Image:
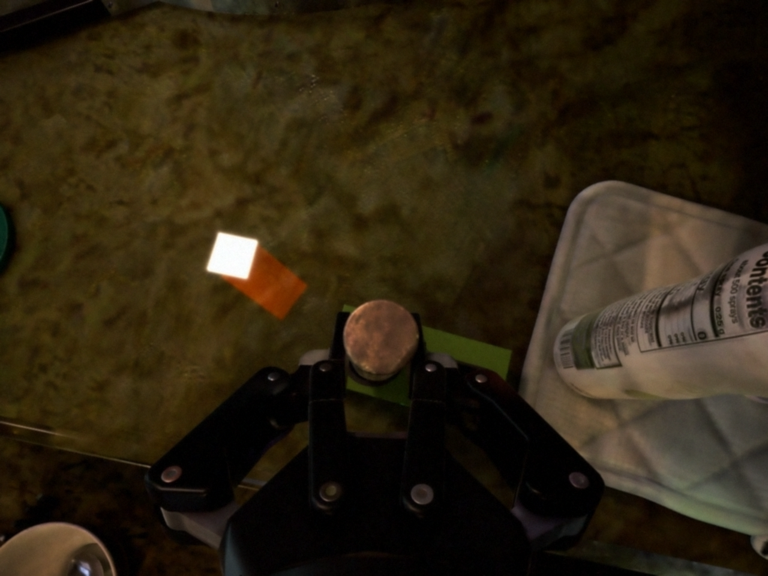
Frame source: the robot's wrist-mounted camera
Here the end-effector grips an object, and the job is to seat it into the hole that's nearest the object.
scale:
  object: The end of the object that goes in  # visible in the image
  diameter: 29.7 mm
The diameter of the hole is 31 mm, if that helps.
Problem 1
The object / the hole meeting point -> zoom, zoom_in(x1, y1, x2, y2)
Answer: zoom_in(340, 290, 450, 400)
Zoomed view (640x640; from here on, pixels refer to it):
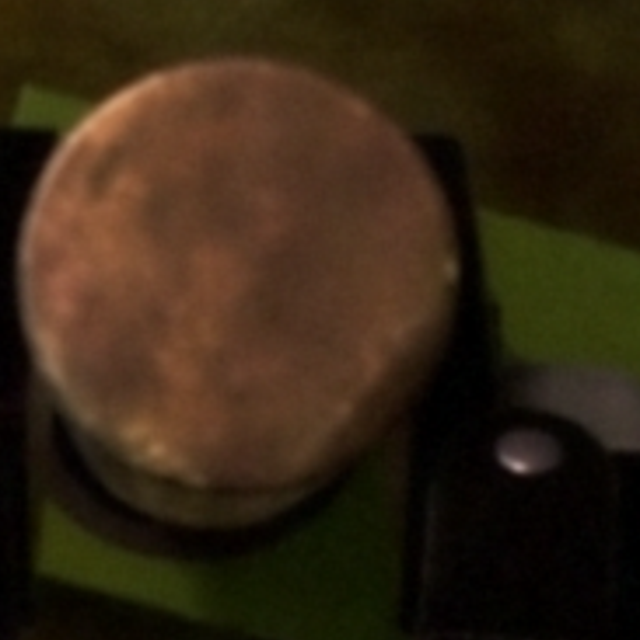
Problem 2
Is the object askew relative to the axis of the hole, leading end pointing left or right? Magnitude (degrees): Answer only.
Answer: left, 0.9°
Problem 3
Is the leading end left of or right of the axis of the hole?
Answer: right
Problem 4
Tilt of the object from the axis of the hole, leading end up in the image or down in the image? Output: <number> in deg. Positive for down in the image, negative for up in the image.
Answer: +0.5
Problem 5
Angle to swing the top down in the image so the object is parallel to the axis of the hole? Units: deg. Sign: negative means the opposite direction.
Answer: +0.5
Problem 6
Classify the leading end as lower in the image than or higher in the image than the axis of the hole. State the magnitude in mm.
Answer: lower, 0.4 mm
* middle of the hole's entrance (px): [192, 369]
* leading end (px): [213, 370]
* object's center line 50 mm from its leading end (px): [225, 313]
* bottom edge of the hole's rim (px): [191, 532]
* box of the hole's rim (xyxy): [32, 211, 352, 531]
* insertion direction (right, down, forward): [-0.02, 0.22, 0.98]
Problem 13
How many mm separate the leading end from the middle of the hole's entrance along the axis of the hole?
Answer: Hard to tell from nearly end-on: about 0 to 10 mm. A look from the side would help.
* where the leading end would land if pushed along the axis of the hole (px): [213, 373]
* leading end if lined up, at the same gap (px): [192, 366]
